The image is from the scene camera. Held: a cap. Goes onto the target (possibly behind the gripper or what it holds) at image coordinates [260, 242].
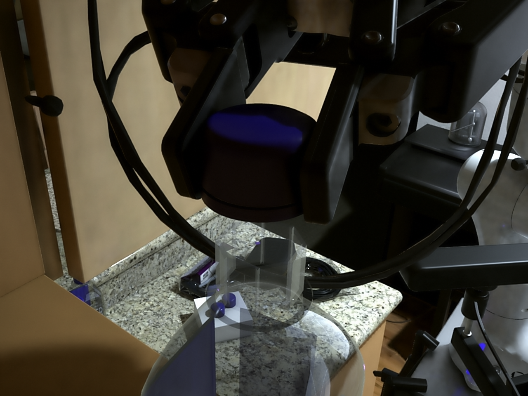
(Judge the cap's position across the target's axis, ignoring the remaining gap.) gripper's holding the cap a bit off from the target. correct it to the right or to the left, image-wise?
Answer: to the right

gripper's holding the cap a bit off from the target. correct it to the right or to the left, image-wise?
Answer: to the right

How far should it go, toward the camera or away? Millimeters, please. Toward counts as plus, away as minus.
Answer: -1.9 mm

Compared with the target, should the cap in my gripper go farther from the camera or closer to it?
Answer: It should go farther from the camera.

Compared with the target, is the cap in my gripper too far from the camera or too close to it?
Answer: It's too close to the camera.
